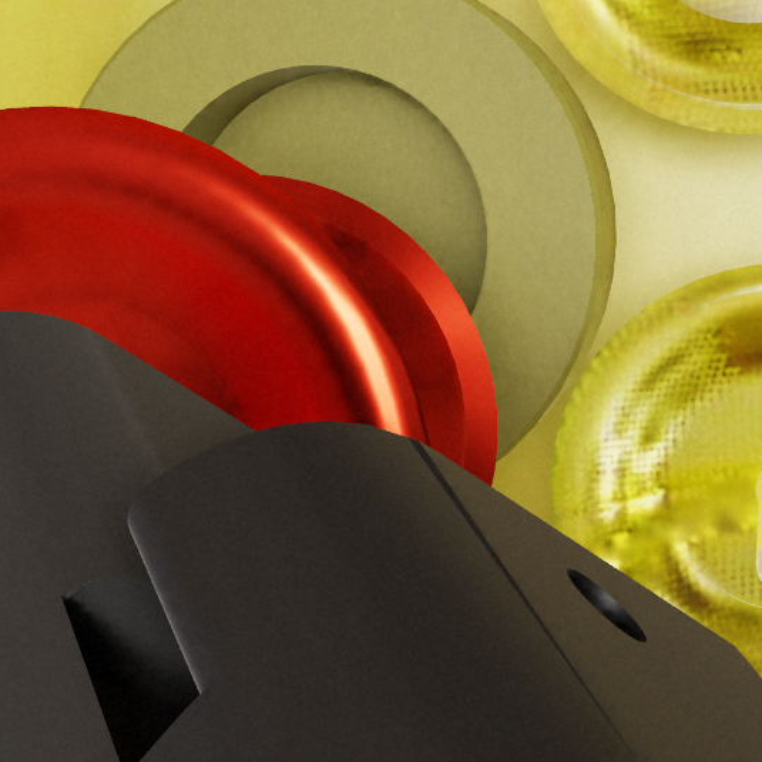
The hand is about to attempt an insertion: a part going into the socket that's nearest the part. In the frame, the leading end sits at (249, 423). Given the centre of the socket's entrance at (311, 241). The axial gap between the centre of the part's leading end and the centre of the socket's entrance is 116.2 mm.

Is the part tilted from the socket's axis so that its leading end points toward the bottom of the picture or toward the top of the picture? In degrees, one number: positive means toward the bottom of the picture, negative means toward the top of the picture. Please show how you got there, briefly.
Leading end at (249, 423)
10 mm back along its center line: (229, 431)
If it were straight, that would be at (228, 434)
The difference has a component of 2.4 px toward the top of the picture
At about 7.96 px/mm, that's 2.4 / 7.96 = 0.3 mm
Its tail end leans asin(0.3 / 10) = 2° that way, so its leading end points toward the bottom of the picture
Answer: 2

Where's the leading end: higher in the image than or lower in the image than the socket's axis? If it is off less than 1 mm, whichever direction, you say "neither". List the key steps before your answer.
Leading end at (249, 423), socket at (311, 241)
Gap along the axis ≈ 116.2 mm
Pushed straight in, it lands at (415, 343)
Its miss has a component of 100.2 px toward the bottom of the picture
Scale that way ≈ 5.28 px/mm
Offset = 100.2 / 5.28 = 19.0 mm
Answer: lower
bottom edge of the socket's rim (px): (311, 415)
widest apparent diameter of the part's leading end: 497 px
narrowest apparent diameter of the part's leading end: 474 px
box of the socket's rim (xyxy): [147, 66, 485, 414]
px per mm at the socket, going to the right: 5.1
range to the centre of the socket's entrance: 36.4 cm
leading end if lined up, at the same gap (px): (104, 275)
